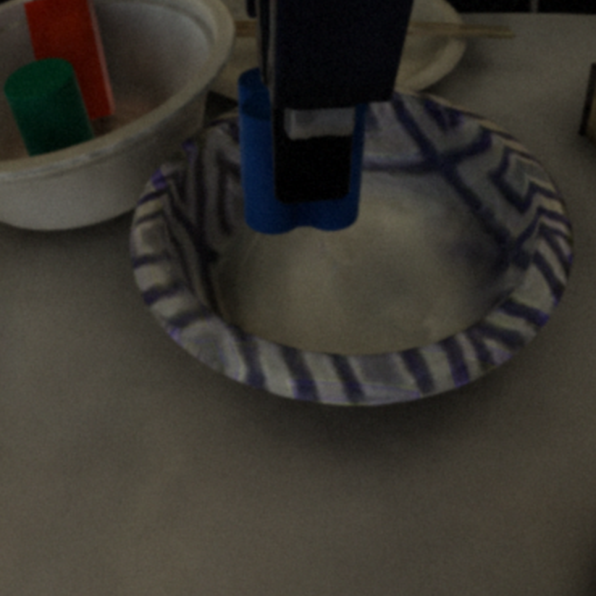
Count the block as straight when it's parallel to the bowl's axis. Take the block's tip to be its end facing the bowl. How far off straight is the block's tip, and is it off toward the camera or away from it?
7°, toward the camera
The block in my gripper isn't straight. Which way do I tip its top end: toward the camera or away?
Toward the camera.
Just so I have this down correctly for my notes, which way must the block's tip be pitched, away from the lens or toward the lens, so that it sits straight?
Away
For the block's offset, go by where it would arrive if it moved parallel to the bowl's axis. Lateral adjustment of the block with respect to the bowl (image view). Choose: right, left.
Right
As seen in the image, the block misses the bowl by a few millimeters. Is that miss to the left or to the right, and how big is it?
To the left, 18 mm
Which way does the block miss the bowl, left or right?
left
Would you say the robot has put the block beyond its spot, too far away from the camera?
No
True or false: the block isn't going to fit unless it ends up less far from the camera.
False
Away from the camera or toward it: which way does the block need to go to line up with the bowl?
away
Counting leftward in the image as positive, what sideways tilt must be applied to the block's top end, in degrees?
4°
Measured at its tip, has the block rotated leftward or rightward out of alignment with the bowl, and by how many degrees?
Leftward, 4°
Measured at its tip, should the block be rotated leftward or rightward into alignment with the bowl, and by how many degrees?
Rightward, 4°
